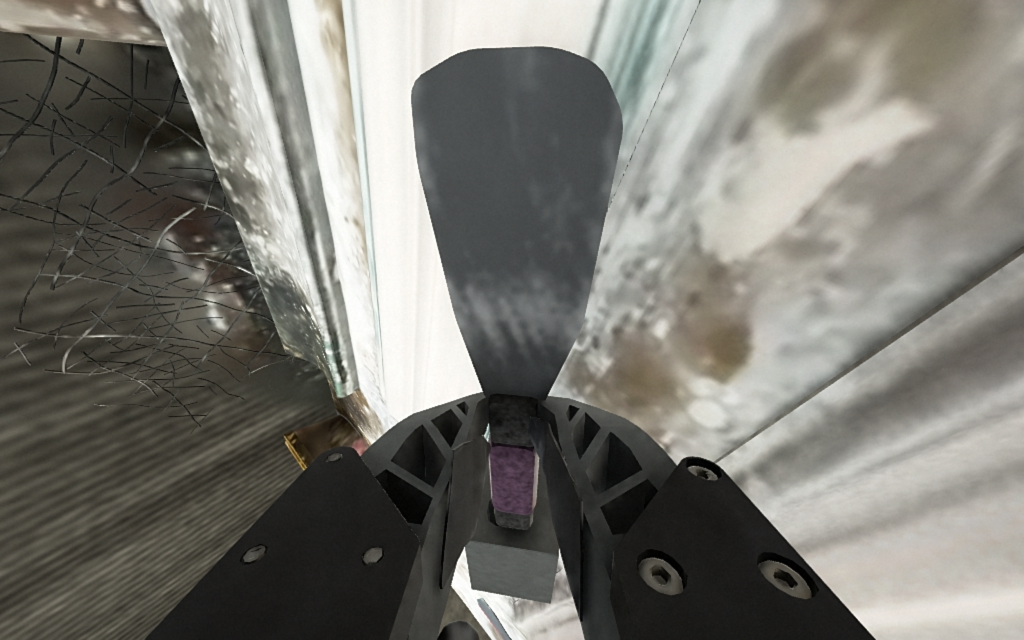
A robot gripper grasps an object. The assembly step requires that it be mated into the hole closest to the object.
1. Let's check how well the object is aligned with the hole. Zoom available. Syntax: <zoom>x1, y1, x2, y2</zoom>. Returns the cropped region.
<zoom>450, 400, 620, 570</zoom>
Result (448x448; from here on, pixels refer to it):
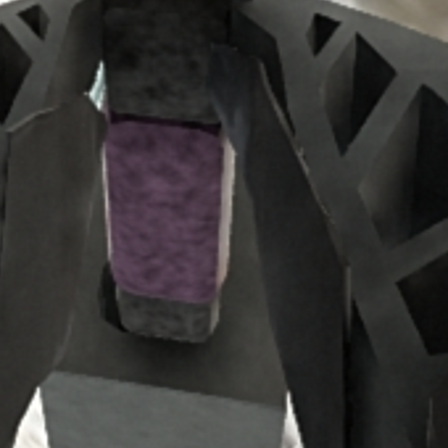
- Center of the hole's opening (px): [157, 290]
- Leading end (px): [168, 312]
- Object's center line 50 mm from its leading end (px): [169, 139]
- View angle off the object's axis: 26°
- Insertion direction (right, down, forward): [0.00, 0.85, 0.53]
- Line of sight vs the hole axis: 27°
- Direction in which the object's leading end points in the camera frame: [0.00, 0.85, 0.53]
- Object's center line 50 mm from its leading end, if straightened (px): [170, 139]
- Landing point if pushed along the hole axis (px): [168, 315]
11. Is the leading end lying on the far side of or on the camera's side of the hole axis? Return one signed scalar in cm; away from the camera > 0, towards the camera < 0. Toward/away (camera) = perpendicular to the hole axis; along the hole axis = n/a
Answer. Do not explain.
-0.44
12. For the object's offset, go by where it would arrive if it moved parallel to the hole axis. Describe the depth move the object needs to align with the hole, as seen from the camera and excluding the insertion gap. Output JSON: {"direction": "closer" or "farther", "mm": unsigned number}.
{"direction": "farther", "mm": 4.4}
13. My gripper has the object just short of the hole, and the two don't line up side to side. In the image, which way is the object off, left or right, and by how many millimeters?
Right, 2.1 mm
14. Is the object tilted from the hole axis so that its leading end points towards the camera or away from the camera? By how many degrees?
0°
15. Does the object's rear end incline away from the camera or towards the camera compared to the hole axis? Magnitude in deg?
0°
